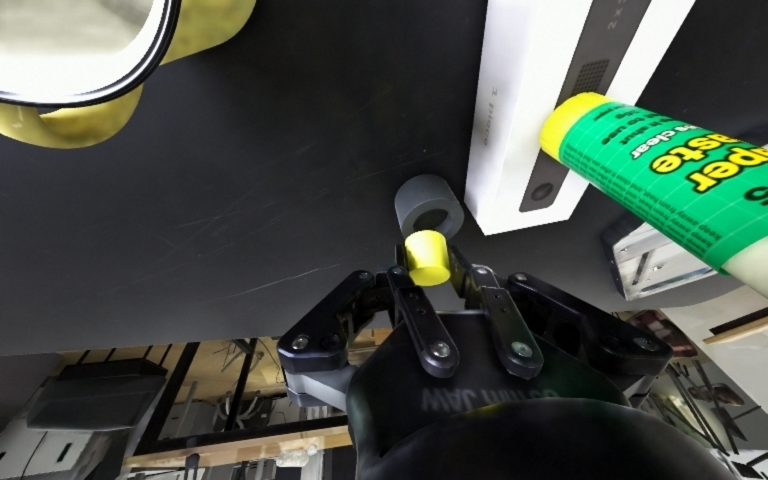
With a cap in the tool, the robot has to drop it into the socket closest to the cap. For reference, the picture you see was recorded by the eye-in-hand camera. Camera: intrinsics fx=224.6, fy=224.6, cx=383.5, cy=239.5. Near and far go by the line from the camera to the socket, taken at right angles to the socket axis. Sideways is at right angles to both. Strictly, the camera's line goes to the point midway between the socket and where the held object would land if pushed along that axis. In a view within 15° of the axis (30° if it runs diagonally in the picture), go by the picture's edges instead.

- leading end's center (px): [424, 242]
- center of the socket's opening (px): [432, 225]
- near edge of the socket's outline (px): [427, 210]
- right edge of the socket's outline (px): [452, 217]
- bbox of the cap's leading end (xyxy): [405, 230, 445, 253]
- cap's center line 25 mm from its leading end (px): [428, 271]
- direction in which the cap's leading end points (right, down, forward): [0.02, -0.80, 0.60]
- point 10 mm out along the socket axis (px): [436, 234]
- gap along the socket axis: 0.011 m
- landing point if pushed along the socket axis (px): [421, 233]
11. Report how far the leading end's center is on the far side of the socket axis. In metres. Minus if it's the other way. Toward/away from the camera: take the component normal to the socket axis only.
0.004
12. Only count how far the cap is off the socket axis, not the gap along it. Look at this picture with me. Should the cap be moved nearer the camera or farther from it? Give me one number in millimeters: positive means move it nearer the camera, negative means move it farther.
+4 mm
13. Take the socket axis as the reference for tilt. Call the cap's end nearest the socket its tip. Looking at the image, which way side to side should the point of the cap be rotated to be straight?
Left
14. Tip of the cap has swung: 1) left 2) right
2
